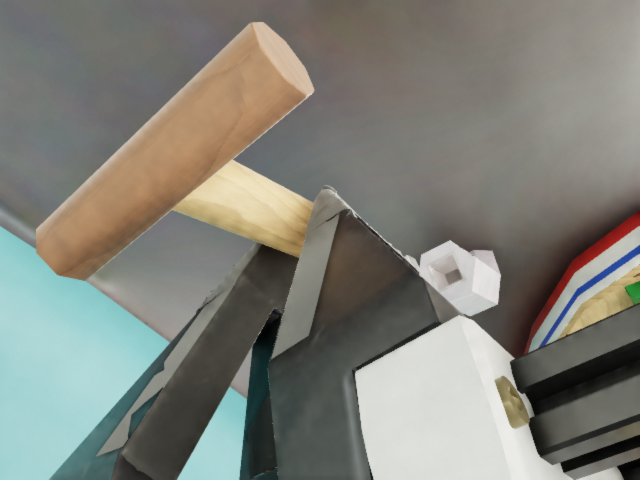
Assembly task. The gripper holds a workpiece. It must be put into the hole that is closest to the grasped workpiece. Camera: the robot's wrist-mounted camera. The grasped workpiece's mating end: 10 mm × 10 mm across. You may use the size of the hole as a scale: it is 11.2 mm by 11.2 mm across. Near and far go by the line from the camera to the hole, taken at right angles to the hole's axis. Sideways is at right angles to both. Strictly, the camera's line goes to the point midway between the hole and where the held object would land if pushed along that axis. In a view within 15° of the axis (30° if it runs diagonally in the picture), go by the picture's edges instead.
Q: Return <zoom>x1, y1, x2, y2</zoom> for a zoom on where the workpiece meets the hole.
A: <zoom>370, 230, 500, 360</zoom>
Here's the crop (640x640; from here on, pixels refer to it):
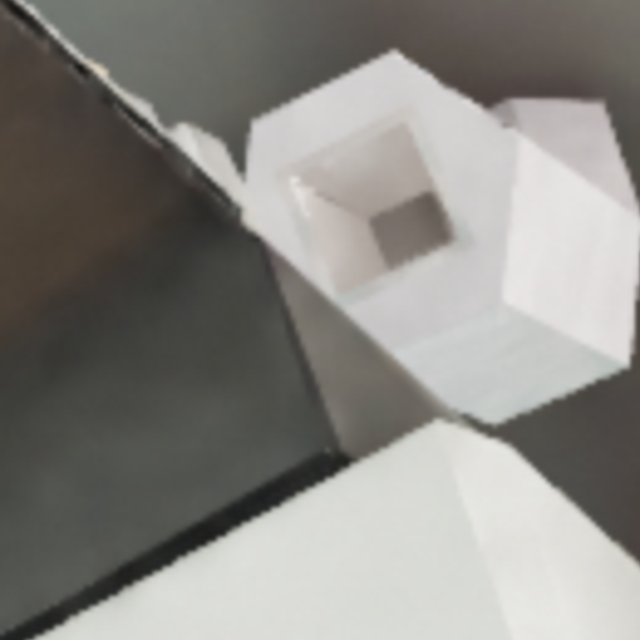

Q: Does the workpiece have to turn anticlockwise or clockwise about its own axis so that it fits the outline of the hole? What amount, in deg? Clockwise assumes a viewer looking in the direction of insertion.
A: Clockwise, 3.0°

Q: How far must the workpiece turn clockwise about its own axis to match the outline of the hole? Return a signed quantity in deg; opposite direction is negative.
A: 3.0

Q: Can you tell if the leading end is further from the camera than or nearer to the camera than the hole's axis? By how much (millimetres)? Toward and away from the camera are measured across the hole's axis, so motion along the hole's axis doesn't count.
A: Nearer, 4.5 mm

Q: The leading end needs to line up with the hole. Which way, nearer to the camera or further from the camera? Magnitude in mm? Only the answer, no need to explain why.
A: Further, 4.5 mm

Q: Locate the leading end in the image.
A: (213, 244)

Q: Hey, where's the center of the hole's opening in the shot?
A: (372, 208)

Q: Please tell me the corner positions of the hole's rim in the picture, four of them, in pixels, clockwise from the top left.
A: (289, 178), (406, 120), (459, 239), (338, 296)

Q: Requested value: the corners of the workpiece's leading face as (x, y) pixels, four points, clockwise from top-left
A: (143, 222), (240, 165), (286, 267), (186, 324)

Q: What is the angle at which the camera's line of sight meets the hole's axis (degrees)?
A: 21.9°

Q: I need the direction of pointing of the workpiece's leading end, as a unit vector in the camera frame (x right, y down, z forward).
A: [0.58, 0.26, 0.77]

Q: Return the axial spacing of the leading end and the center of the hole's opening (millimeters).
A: 34.8 mm

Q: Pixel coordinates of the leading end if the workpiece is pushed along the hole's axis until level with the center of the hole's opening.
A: (377, 316)
